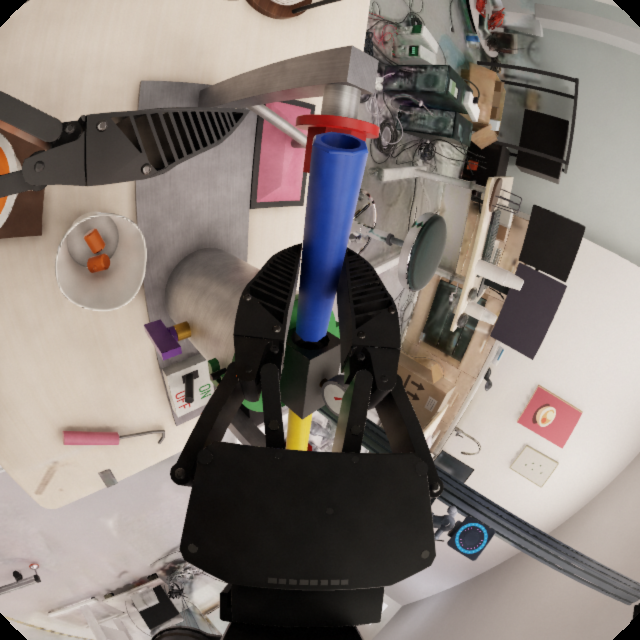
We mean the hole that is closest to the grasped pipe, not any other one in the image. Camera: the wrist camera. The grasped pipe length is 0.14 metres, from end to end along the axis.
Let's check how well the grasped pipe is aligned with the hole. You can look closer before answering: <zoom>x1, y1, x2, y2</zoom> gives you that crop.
<zoom>230, 220, 410, 400</zoom>
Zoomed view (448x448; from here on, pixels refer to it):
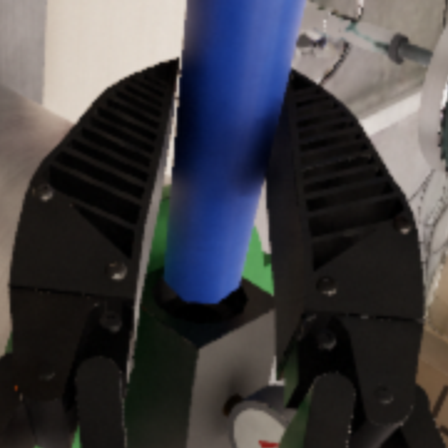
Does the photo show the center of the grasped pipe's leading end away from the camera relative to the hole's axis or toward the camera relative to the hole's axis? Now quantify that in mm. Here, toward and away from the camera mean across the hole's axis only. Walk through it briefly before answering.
Leading end at (201, 272), hole at (199, 295)
Gap along the axis ≈ 11.0 mm
Pushed straight in, it lands at (197, 303)
Its miss has a component of 8.2 px toward the camera
Scale that way ≈ 1.85 px/mm
Offset = 8.2 / 1.85 = 4.4 mm
Answer: Toward, 4.4 mm
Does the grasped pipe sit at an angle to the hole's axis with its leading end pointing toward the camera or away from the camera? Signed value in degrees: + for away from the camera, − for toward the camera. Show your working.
If it were straight, the grasped pipe would be seen about 58° from end-on
It's seen about 32° from end-on
Its tail end leans 58 - 32 = 26° toward the camera, so its leading end points away from the camera
Answer: +26
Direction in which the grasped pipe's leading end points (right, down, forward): [-0.11, 0.56, 0.82]
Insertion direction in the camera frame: [-0.12, 0.85, 0.51]
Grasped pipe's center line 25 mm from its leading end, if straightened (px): (211, 197)
